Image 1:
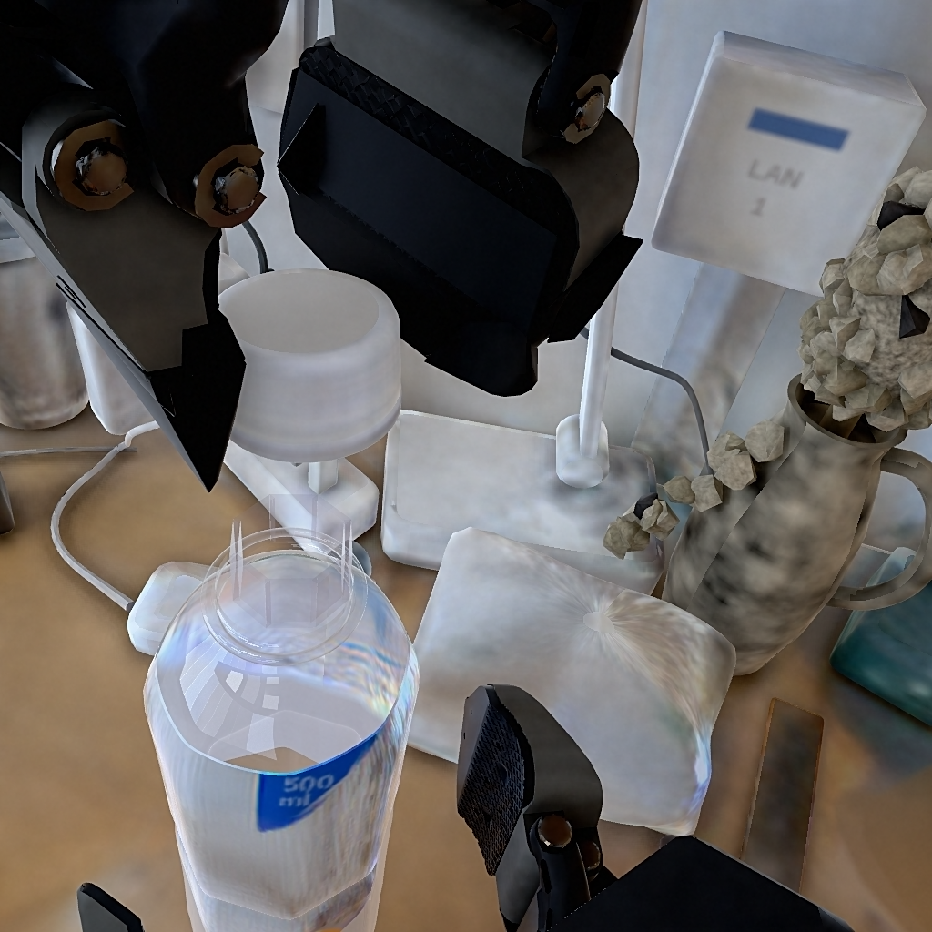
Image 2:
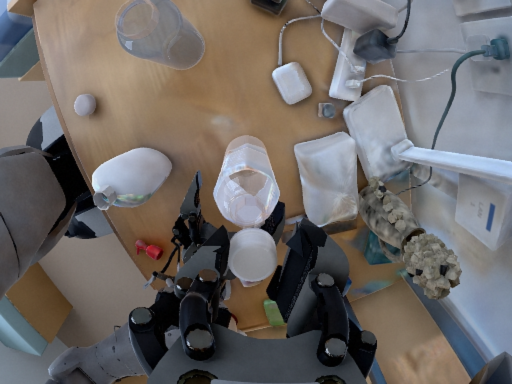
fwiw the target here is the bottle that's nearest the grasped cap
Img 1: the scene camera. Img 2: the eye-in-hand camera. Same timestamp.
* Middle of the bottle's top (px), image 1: (292, 537)
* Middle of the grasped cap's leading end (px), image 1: (309, 403)
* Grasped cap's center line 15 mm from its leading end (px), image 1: (303, 324)
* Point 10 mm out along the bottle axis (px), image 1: (292, 501)
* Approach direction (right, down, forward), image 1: [-0.15, 0.71, 0.69]
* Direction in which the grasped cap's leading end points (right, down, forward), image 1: [-0.07, 0.75, 0.66]
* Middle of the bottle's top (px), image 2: (250, 217)
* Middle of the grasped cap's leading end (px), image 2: (252, 248)
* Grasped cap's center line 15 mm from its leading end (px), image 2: (252, 261)
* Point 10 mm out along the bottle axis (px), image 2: (250, 224)
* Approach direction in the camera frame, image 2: [-0.04, -0.38, 0.92]
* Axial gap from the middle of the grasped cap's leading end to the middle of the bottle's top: 35 mm
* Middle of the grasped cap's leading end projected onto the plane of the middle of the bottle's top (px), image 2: (250, 221)
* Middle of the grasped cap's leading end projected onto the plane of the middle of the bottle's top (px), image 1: (306, 544)

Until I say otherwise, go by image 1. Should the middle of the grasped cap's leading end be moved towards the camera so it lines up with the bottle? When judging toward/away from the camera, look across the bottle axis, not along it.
No

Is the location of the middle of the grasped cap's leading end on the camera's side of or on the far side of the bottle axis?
Camera's side

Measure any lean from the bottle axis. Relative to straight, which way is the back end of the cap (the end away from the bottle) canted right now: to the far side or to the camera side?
Far side

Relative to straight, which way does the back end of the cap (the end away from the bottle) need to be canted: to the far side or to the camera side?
Camera side

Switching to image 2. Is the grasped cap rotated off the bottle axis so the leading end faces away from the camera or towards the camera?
Away

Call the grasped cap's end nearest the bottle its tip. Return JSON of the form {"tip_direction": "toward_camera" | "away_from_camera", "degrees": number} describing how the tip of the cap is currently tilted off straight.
{"tip_direction": "away_from_camera", "degrees": 5}
